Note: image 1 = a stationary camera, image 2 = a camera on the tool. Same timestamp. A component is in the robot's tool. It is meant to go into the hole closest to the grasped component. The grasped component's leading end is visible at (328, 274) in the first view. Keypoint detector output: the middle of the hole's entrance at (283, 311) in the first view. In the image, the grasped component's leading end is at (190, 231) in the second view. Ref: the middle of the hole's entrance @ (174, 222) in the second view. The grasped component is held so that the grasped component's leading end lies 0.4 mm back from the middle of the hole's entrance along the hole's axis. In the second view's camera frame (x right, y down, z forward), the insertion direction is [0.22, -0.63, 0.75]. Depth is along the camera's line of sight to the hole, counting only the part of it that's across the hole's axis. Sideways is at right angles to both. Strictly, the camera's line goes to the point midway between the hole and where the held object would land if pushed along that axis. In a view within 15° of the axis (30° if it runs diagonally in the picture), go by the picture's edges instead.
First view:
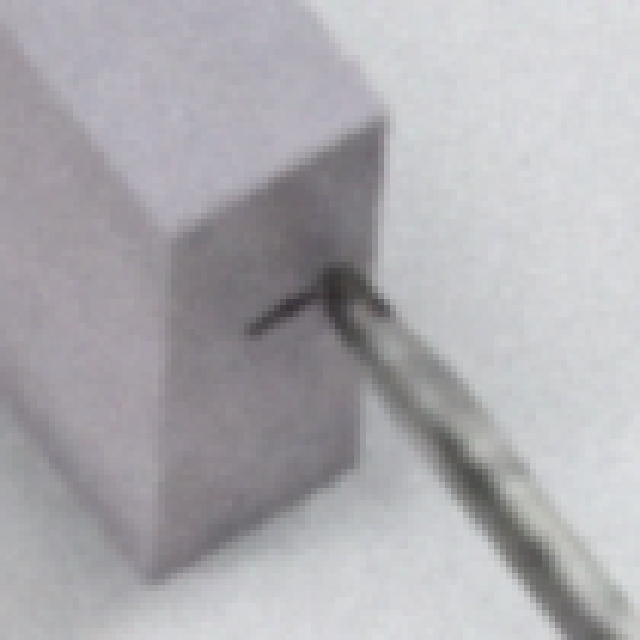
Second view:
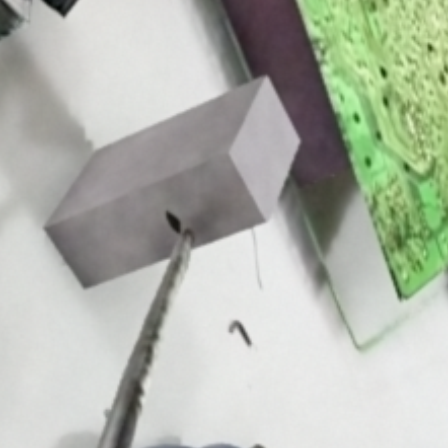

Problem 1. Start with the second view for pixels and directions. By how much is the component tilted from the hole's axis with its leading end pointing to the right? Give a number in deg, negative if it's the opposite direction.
-2
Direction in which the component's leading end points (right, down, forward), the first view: [-0.49, -0.67, 0.56]
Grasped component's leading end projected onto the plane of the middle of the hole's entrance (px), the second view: (191, 230)
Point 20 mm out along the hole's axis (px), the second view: (149, 271)
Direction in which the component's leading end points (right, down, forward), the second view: [0.13, -0.54, 0.83]
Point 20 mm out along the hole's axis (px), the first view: (453, 525)
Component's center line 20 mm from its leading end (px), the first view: (484, 473)
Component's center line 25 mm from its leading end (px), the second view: (172, 282)
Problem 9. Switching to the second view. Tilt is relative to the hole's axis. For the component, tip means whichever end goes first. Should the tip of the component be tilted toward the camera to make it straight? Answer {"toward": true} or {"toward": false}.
{"toward": true}
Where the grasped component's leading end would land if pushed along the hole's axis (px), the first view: (324, 269)
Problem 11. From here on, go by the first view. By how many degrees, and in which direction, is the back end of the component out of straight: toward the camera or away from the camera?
9°, toward the camera
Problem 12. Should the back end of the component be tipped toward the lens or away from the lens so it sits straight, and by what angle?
Away from the lens, 9°
